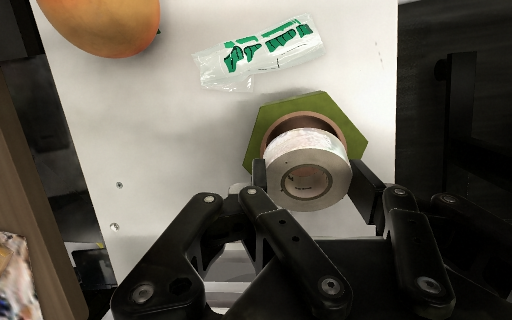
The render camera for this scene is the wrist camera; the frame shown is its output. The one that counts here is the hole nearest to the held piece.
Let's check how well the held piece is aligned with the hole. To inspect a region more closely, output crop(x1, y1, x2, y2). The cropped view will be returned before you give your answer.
crop(240, 90, 390, 240)
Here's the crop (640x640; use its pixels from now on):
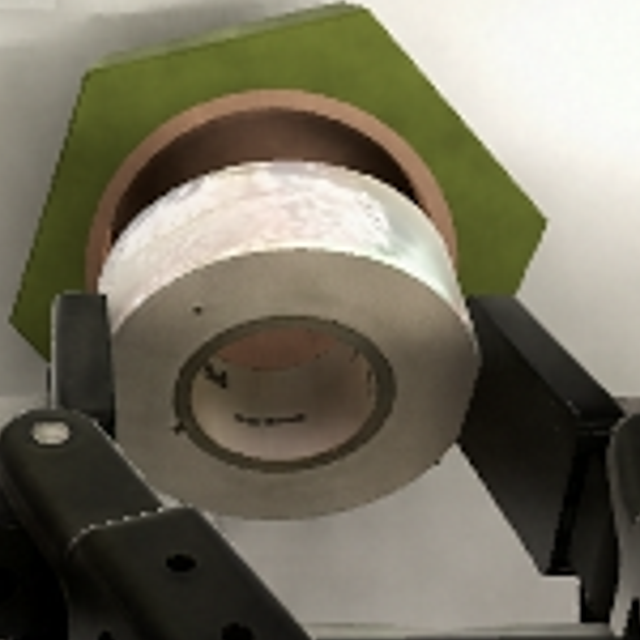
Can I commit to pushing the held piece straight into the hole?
Not yet. Tilt the held piece's tail end 23 degrees towards the camera, pivoting on its leading end. Then push it straight in.
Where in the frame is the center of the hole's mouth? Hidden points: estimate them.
(267, 274)
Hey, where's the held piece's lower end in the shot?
(271, 308)
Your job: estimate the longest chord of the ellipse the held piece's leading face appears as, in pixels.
358
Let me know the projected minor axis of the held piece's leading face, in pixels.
268
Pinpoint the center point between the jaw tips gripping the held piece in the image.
(275, 343)
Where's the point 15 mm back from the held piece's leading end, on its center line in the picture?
(280, 374)
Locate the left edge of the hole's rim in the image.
(106, 303)
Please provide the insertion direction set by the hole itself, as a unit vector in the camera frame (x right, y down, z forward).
[0.12, -0.28, 0.95]
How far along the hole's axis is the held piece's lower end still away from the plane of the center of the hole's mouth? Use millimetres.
Hard to tell from this far: roughly 18 to 39 mm. A closer look would settle it.
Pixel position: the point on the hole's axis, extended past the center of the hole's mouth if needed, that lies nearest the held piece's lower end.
(274, 309)
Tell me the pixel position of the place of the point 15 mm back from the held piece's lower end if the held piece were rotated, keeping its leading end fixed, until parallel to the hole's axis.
(277, 338)
